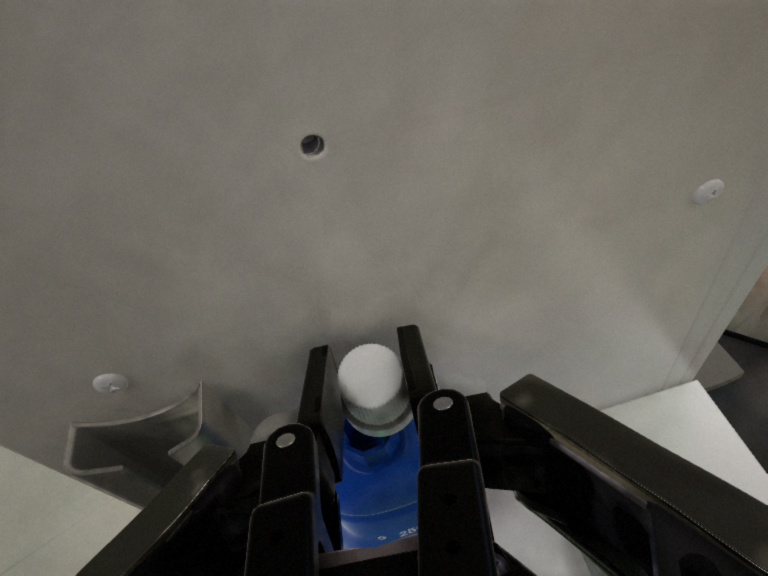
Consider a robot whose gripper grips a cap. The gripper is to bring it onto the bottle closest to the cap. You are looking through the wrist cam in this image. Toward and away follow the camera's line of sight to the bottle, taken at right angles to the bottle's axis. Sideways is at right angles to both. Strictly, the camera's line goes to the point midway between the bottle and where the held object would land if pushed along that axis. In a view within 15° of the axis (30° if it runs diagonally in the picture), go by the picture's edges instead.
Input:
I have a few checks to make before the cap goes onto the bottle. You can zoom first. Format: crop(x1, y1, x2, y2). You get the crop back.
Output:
crop(300, 320, 490, 510)
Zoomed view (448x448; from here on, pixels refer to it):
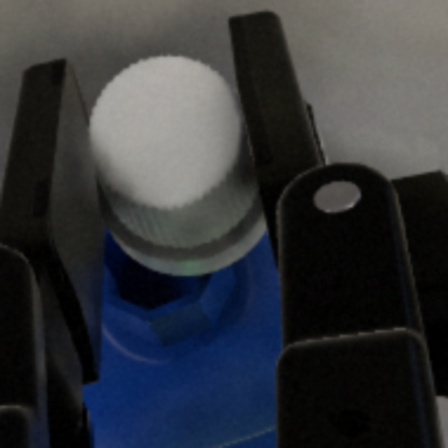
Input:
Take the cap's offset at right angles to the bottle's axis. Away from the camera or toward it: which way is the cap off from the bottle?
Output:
away
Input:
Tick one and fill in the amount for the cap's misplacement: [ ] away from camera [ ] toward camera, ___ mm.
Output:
Away from camera, 1.2 mm
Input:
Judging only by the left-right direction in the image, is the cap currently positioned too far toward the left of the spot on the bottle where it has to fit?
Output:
No
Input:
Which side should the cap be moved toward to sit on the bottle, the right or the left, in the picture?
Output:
left
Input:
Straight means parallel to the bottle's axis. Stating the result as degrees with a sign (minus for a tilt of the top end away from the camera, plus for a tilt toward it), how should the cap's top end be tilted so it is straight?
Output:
-9°
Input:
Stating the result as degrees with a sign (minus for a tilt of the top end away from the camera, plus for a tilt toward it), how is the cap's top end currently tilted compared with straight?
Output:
+9°
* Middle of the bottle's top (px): (154, 252)
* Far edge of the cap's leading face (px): (148, 108)
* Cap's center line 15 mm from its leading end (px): (171, 149)
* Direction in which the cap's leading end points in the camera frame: [0.13, 0.48, 0.87]
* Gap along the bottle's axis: 11.2 mm
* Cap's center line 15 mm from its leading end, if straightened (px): (165, 133)
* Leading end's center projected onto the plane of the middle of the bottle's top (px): (203, 217)
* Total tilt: 9 degrees
